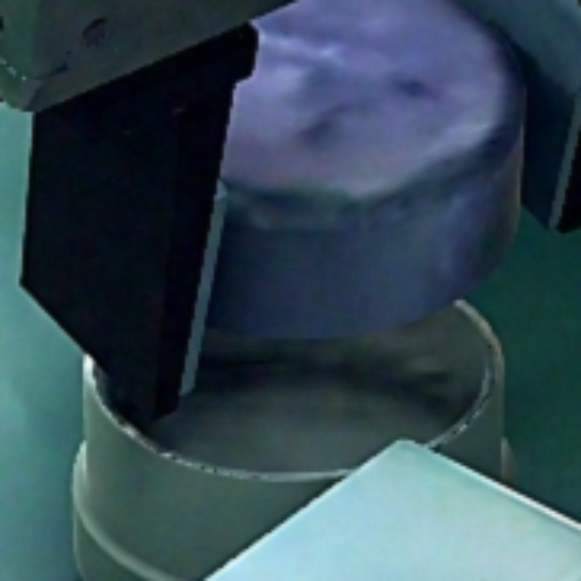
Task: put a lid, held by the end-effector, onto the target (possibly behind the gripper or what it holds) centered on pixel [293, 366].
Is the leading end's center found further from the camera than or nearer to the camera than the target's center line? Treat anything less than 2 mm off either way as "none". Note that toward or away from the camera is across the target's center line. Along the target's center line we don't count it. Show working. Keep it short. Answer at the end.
Leading end at (291, 202), target at (293, 366)
Gap along the axis ≈ 28.8 mm
Pushed straight on, it lands at (292, 378)
Its miss has a component of 12.5 px nearer to the camera
Scale that way ≈ 3.98 px/mm
Offset = 12.5 / 3.98 = 3.1 mm
So: nearer
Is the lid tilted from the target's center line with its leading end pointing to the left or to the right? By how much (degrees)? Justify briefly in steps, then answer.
Leading end at (291, 202)
20 mm back along its center line: (296, 81)
If it were straight, that would be at (290, 76)
The difference has a component of 5.9 px to the right
At about 7.43 px/mm, that's 5.9 / 7.43 = 0.8 mm
Its rear end leans asin(0.8 / 20) = 2° that way, so its leading end points to the left
So: left, 2°
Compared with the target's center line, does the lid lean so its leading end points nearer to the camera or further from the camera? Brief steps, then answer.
If it were straight, the lid would be seen about 58° from end-on
It's seen about 54° from end-on
Its rear end leans 58 - 54 = 4° nearer to the camera, so its leading end points further from the camera
So: further
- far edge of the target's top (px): (292, 252)
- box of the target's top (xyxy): [85, 254, 502, 483]
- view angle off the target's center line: 57°
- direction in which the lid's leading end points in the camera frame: [-0.04, 0.78, 0.62]
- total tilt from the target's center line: 4°
